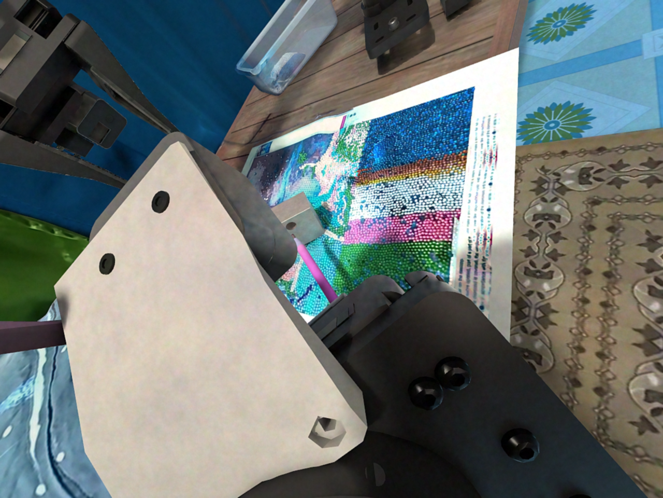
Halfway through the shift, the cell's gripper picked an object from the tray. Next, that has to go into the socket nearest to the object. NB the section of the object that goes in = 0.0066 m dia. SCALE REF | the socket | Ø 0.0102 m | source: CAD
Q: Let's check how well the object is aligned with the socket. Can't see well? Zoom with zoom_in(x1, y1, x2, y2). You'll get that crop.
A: zoom_in(230, 190, 330, 290)
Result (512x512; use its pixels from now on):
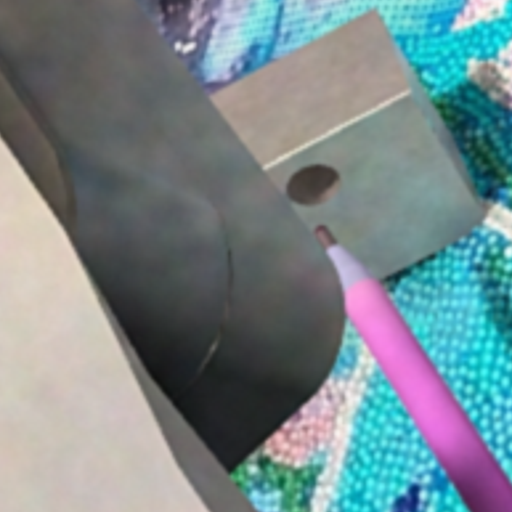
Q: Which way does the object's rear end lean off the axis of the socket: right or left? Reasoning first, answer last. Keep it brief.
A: Leading end at x=319, y=229
50 mm back along its center line: x=460, y=449
If it were straight, that would be at x=397, y=475
The difference has a component of 67.7 px right
At about 7.02 px/mm, that's 67.7 / 7.02 = 9.6 mm
Its rear end leans asin(9.6 / 50) = 11° that way, so its leading end points left
Final answer: Right
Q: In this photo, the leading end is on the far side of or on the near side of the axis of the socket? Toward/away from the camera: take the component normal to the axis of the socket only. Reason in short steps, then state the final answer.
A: Leading end at x=319, y=229, socket at x=313, y=185
Gap along the axis ≈ 18.7 mm
Pushed straight in, it lands at x=296, y=156
Its miss has a component of 32.7 px to the near side
Scale that way ≈ 4.03 px/mm
Offset = 32.7 / 4.03 = 8.1 mm
Final answer: Near side
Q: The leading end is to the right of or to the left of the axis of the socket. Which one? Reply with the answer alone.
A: Left
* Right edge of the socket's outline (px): x=340, y=177
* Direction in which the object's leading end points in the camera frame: [-0.50, -0.67, 0.55]
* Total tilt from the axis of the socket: 11°
